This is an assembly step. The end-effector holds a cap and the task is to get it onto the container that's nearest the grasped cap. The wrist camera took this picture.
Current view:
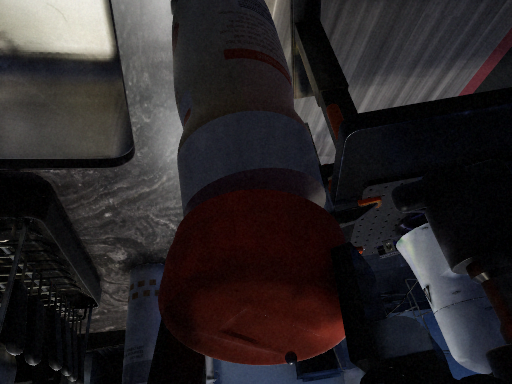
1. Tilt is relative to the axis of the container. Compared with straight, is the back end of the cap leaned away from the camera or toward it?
Toward the camera
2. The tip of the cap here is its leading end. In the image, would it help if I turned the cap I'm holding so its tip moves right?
No
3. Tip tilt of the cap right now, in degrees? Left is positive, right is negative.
-8°
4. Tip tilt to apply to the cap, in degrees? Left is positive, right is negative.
+8°
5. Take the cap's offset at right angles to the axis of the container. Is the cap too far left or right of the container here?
left
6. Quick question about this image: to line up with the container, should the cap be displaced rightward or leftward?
It should be displaced rightward.
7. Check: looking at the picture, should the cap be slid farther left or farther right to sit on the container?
Farther right
